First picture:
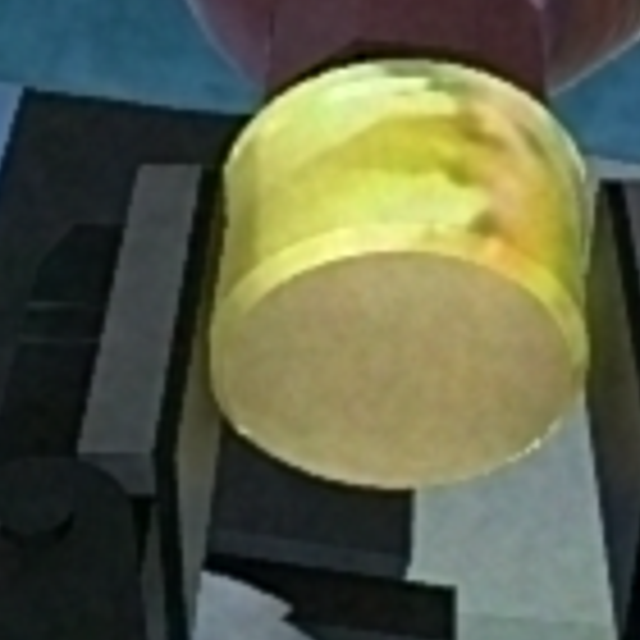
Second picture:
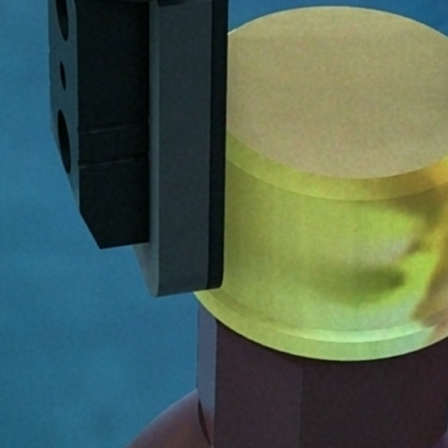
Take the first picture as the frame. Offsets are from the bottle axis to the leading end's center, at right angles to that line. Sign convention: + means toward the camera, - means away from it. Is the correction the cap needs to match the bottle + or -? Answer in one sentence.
The correction is +.
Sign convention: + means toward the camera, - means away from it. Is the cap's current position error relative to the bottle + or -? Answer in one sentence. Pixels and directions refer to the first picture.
The error is -.
